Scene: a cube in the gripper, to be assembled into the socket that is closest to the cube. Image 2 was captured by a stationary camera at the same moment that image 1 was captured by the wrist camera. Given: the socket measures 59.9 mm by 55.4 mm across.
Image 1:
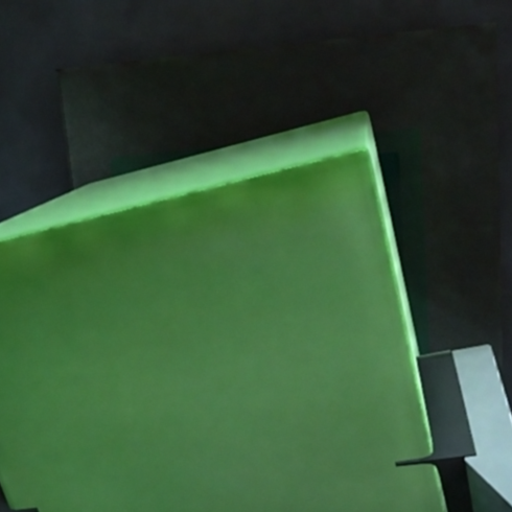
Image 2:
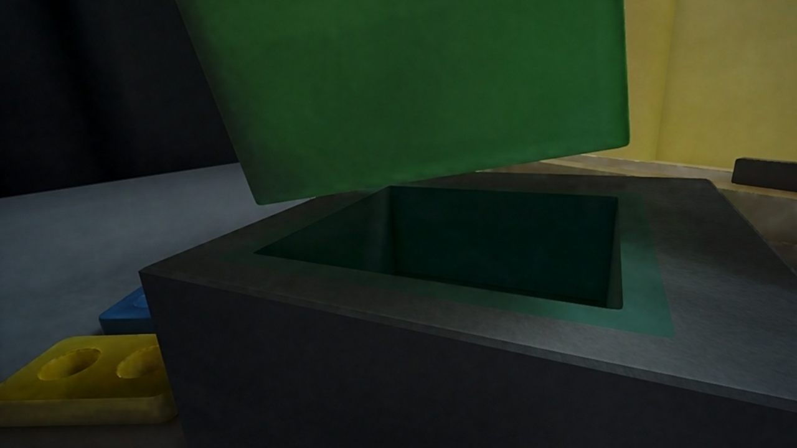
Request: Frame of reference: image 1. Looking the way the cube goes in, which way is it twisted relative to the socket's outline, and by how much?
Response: Counterclockwise, 9°
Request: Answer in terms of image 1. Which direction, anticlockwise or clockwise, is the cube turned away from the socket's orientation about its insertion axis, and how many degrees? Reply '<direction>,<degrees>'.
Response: anticlockwise,9
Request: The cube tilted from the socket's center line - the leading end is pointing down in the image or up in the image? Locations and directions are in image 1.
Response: Up
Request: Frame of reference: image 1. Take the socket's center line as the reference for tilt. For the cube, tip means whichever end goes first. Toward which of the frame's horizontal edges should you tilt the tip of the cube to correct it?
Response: Toward the bottom edge
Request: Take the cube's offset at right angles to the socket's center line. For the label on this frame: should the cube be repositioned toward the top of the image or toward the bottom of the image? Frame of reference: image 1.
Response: Bottom
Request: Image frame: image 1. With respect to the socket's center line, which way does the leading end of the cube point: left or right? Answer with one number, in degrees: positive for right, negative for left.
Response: 7
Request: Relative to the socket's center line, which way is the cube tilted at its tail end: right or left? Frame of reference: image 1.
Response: Left
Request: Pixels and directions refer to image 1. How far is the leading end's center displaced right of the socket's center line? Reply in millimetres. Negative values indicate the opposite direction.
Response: -4.2
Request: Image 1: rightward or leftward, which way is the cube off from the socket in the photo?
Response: leftward
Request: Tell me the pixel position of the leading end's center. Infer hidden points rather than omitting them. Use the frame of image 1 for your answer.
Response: (253, 277)
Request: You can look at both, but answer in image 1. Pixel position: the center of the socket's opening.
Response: (273, 284)
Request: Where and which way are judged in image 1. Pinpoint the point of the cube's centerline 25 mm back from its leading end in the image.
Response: (232, 318)
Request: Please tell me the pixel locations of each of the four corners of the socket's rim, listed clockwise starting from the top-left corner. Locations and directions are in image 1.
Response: (132, 175), (399, 150), (409, 390), (158, 406)
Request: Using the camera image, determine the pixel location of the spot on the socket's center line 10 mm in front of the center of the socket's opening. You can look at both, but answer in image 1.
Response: (273, 291)
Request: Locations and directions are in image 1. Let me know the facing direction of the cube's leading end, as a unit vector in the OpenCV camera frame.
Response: [0.19, -0.32, 0.93]
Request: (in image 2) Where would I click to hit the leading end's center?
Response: (444, 140)
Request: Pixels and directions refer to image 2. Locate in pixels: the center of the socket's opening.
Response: (456, 221)
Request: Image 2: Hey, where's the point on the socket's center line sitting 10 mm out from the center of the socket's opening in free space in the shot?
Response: (455, 174)
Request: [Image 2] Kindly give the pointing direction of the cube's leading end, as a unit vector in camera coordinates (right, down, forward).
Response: [0.24, 0.90, 0.35]
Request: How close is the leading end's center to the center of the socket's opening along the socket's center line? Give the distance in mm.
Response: 16.1 mm
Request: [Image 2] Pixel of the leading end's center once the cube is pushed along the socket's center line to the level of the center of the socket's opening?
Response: (446, 214)
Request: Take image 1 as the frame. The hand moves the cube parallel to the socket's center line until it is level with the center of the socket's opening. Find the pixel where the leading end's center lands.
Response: (255, 267)
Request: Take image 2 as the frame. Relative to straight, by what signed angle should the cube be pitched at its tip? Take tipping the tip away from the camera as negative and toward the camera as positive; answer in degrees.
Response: +5°
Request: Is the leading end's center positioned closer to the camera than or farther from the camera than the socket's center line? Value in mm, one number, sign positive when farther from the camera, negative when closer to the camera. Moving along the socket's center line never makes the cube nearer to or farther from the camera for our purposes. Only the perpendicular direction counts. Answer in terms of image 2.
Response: 5.4
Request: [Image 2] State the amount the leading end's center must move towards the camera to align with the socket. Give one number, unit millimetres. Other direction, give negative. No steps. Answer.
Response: 5.4
